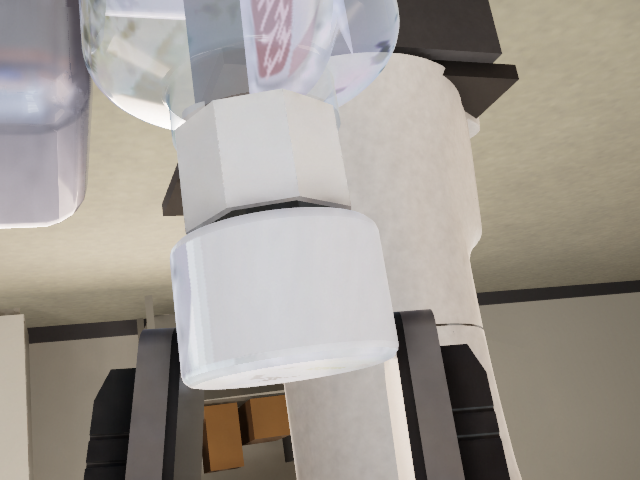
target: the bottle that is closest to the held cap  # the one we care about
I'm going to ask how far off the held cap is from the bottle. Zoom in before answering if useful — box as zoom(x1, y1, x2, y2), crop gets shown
zoom(110, 90, 460, 440)
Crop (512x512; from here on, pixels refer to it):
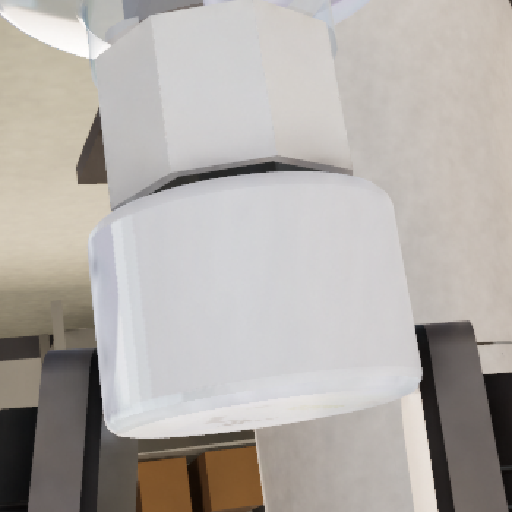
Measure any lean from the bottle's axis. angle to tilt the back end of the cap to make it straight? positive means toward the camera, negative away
+3°
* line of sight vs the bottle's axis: 71°
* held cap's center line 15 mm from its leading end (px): (258, 353)
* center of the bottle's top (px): (239, 206)
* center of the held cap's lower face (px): (240, 217)
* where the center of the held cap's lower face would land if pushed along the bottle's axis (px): (238, 206)
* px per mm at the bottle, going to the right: 9.2
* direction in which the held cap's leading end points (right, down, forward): [-0.15, -0.95, 0.26]
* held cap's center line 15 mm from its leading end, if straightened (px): (259, 352)
